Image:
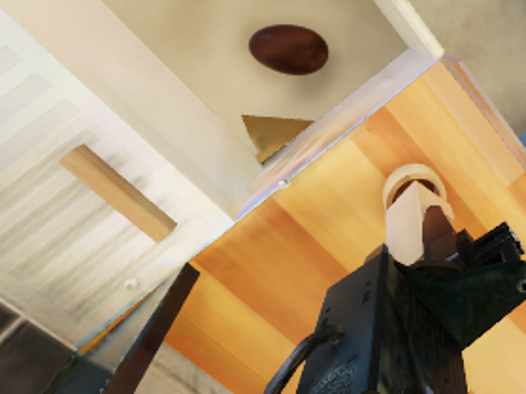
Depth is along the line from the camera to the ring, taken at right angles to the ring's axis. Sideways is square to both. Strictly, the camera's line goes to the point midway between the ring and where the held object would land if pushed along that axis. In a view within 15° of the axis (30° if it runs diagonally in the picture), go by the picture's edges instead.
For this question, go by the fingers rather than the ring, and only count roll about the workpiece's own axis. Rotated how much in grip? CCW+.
+13°
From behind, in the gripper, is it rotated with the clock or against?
against
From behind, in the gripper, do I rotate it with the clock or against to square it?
with
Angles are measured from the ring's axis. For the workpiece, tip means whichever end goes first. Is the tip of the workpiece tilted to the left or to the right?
The tip is tilted to the right.
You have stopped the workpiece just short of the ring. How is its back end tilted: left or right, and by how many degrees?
Left, 8°
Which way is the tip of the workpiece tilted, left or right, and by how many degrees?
Right, 8 degrees
